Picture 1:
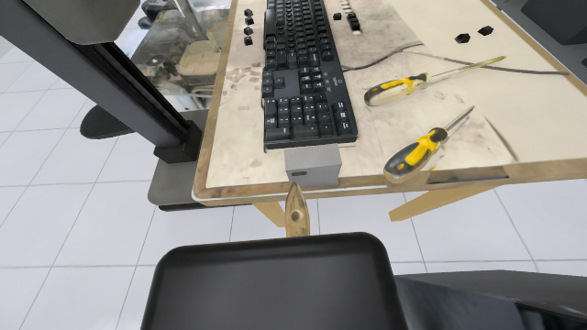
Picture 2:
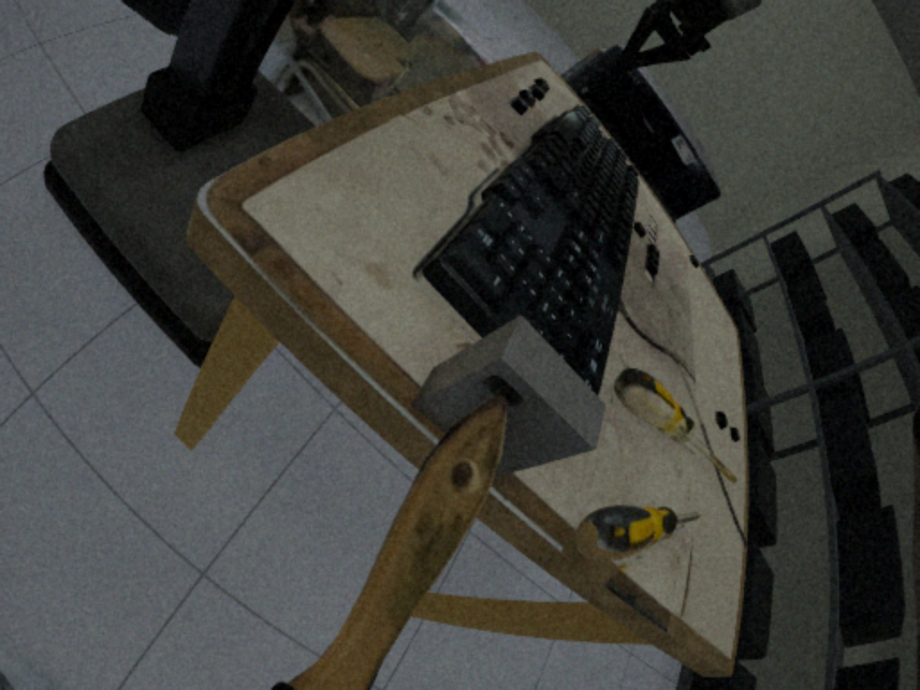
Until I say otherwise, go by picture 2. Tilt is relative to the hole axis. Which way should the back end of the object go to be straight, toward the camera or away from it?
Toward the camera, by 3°.

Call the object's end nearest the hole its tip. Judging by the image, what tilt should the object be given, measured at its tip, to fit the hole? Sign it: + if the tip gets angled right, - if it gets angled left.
-3°

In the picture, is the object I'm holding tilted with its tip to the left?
No

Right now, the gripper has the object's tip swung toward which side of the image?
Right

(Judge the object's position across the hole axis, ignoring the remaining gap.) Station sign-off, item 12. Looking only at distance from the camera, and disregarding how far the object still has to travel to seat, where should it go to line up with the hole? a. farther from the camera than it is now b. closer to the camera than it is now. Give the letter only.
a

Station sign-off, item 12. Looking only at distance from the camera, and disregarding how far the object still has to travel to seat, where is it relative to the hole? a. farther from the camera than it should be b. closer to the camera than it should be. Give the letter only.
b

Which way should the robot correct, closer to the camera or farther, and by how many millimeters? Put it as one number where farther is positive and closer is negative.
+10.2 mm
